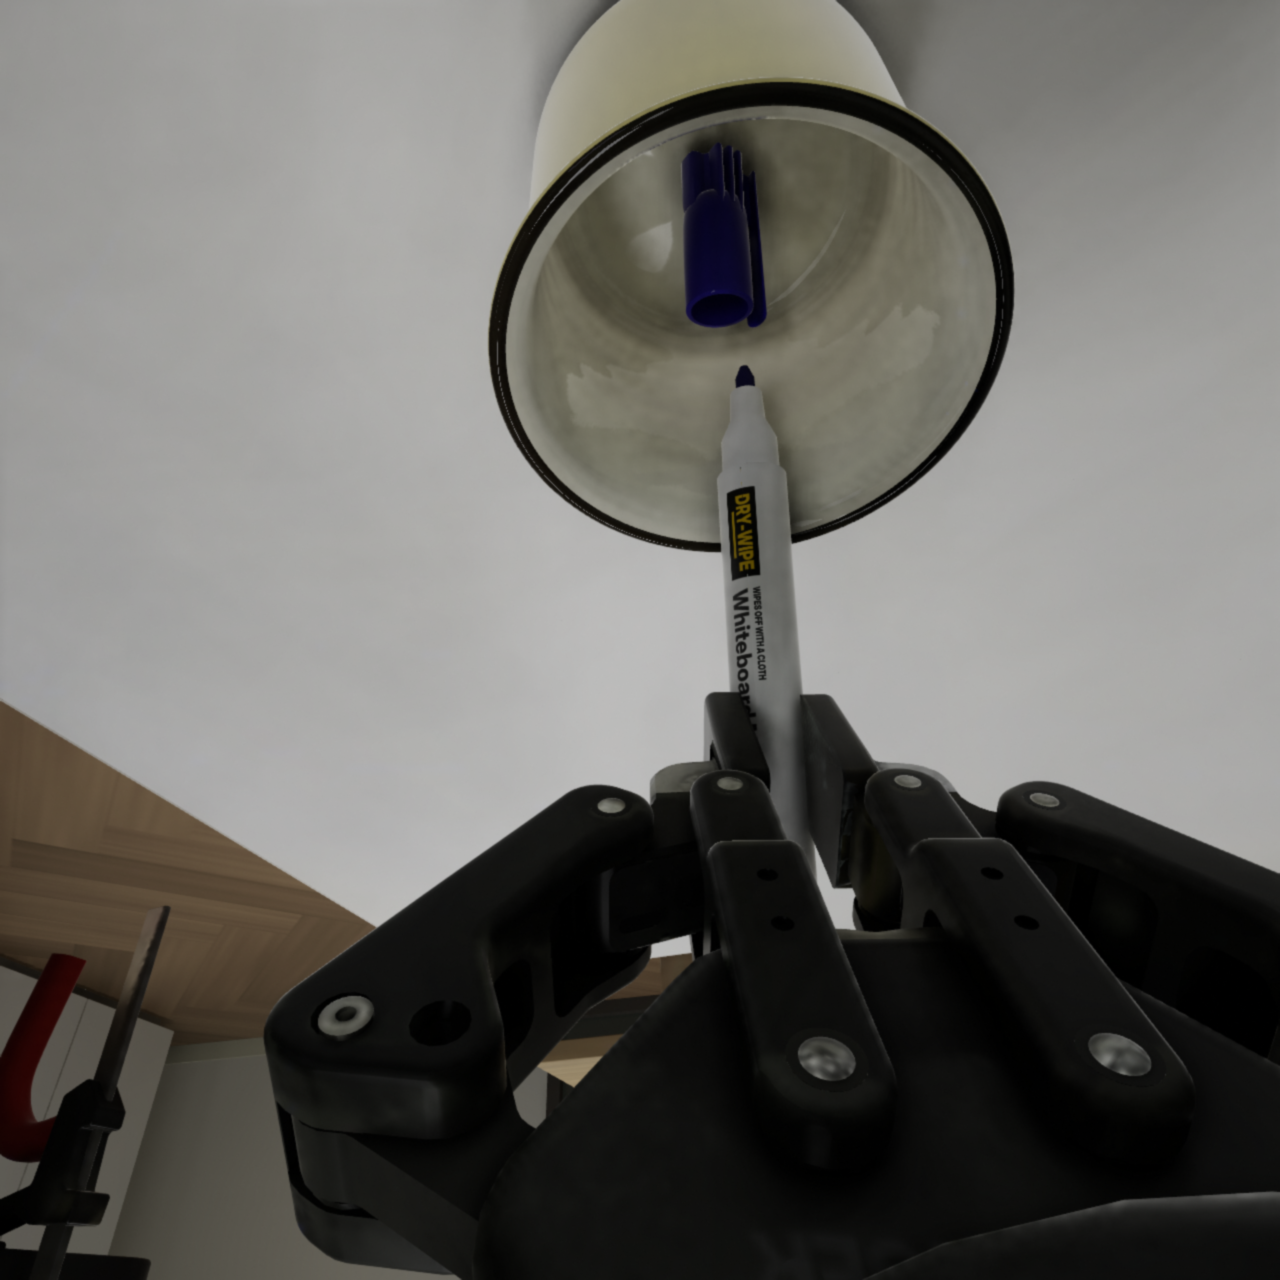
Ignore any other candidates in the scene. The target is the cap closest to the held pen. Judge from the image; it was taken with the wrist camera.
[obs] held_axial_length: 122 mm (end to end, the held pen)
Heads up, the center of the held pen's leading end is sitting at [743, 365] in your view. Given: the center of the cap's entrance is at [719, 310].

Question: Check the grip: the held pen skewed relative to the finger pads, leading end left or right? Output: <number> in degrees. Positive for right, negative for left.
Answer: -1
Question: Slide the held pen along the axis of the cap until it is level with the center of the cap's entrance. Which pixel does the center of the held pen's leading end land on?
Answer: [740, 313]
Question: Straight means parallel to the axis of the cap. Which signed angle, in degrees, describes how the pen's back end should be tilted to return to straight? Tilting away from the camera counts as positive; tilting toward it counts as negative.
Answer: +7°
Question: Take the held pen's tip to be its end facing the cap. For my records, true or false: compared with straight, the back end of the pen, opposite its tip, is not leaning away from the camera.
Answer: True
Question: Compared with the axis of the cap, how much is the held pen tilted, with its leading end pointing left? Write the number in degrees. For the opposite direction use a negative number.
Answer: 0
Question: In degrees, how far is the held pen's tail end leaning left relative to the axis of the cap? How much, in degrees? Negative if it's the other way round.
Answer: 0
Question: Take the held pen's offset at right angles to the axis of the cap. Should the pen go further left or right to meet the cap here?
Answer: left
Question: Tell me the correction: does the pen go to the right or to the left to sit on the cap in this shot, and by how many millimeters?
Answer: To the left, 4.9 millimeters
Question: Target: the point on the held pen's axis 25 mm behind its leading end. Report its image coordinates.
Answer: [750, 463]
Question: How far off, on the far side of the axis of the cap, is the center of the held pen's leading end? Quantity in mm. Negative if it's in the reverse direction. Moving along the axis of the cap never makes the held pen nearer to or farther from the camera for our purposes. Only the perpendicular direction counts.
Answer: +2.3
